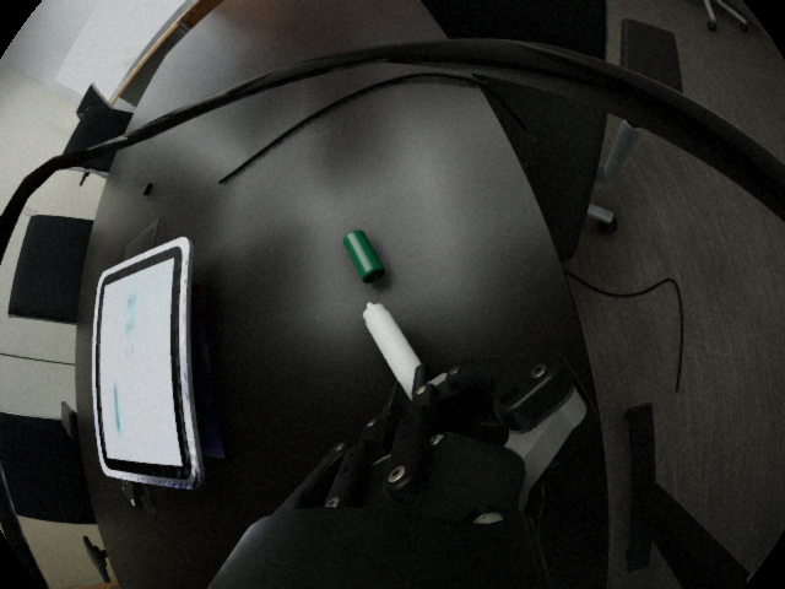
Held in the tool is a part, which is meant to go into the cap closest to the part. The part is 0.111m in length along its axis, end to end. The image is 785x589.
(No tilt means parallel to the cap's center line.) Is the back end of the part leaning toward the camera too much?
Yes

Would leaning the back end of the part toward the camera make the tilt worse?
Yes

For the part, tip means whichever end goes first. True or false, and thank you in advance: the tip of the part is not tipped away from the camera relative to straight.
False

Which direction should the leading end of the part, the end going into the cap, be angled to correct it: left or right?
right

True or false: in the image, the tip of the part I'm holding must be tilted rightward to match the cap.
True

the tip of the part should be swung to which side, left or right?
right

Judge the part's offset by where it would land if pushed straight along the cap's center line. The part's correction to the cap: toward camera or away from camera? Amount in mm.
Away from camera, 14.8 mm.

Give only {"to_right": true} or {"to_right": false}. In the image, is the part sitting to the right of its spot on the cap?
{"to_right": false}

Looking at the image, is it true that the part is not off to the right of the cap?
Yes

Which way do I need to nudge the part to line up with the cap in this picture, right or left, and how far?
Right, 12.2 mm
